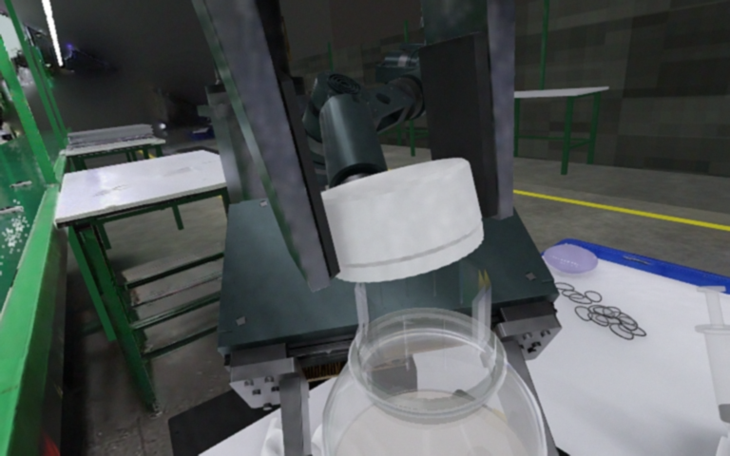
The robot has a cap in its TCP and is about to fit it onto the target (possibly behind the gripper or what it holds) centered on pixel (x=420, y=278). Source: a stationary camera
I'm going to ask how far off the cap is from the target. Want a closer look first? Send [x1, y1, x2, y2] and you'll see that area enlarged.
[220, 70, 540, 390]
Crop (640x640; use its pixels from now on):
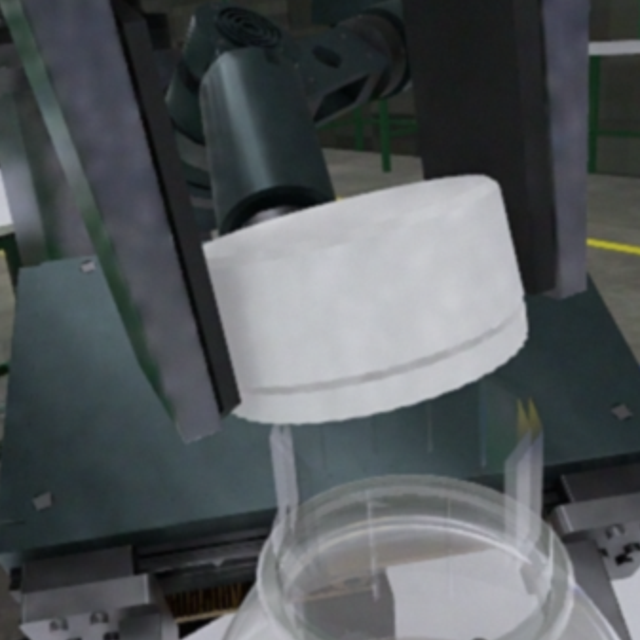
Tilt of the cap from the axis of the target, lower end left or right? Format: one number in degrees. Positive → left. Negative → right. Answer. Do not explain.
-10
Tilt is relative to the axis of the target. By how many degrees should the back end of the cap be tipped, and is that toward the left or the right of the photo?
10°, toward the right.
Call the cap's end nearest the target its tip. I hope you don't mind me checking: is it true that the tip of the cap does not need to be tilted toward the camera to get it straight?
Yes
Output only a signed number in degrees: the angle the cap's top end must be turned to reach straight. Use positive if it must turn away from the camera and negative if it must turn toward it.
-7
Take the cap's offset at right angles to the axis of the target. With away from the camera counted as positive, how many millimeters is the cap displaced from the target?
2.8 mm
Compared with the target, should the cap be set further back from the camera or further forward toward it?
Further forward
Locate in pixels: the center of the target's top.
(402, 416)
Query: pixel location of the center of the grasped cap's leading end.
(370, 358)
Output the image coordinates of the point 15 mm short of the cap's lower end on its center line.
(341, 242)
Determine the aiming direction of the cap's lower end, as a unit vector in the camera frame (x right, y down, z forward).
[0.26, 0.94, 0.21]
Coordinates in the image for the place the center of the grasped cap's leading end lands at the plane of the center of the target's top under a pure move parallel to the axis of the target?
(373, 407)
